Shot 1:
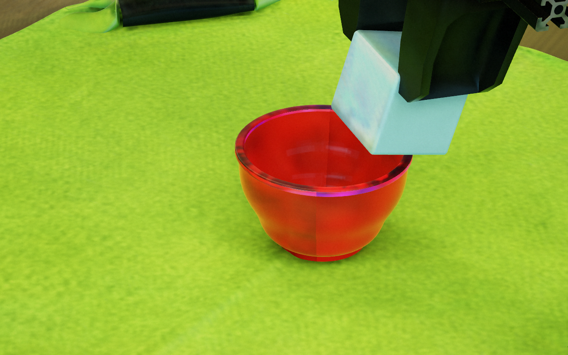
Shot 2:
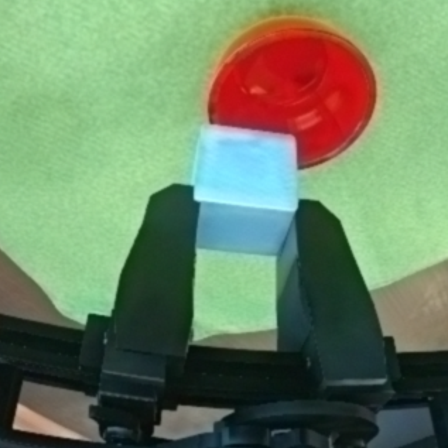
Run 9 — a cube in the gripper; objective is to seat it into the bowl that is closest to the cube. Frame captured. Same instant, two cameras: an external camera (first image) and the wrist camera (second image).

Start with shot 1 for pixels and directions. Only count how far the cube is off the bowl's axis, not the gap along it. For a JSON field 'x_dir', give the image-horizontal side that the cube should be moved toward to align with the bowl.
left
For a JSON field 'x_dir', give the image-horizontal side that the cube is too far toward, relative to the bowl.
right
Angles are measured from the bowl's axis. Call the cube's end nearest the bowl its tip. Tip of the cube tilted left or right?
Left
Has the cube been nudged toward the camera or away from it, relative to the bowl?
Toward it
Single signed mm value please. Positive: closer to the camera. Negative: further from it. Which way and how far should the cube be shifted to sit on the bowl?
-6.6
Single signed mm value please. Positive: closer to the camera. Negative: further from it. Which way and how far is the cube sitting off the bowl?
6.6
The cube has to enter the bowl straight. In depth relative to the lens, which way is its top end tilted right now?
Away from the lens
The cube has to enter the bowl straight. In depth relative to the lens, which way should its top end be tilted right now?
Toward the lens
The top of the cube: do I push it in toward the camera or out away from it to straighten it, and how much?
In toward the camera, 2 degrees
